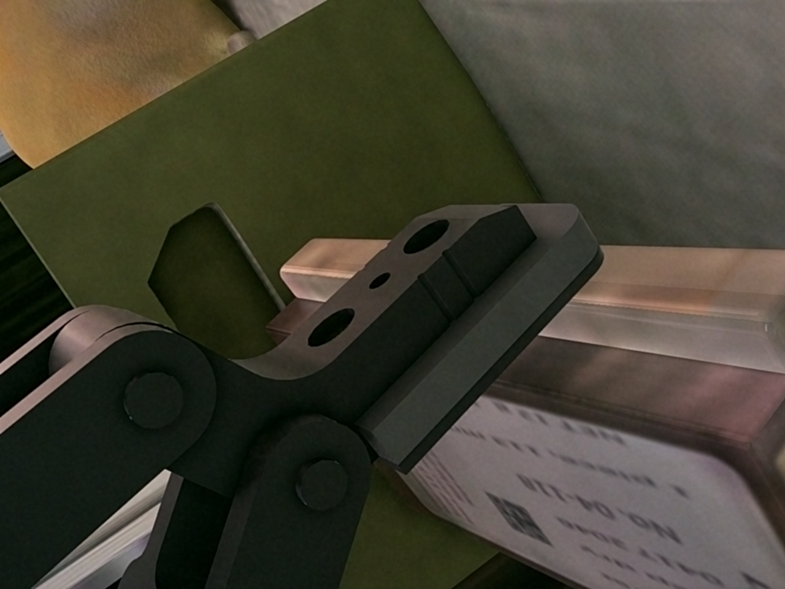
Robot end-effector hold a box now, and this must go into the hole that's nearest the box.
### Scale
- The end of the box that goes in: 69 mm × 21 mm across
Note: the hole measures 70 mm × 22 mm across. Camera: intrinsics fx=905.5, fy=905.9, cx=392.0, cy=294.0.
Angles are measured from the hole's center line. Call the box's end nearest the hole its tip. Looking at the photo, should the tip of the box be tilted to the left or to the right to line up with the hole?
To the right.

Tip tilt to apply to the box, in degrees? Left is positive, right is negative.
-15.7°

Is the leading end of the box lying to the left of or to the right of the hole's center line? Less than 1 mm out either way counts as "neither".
Right

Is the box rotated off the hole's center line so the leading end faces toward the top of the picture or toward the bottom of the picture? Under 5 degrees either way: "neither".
neither

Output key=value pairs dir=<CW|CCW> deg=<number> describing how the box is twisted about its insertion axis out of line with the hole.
dir=CCW deg=7.7

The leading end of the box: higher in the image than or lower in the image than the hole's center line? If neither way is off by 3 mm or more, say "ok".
Lower

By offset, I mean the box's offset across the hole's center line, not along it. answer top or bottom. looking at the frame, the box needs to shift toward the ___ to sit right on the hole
top

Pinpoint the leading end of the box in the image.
(373, 388)

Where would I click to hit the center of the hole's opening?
(261, 361)

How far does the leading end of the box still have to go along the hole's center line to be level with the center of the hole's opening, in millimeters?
Can't tell exactly from nearly end-on: probably 0 to 15 mm. A side view would settle it.

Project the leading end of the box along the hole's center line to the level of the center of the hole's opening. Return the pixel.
(363, 382)
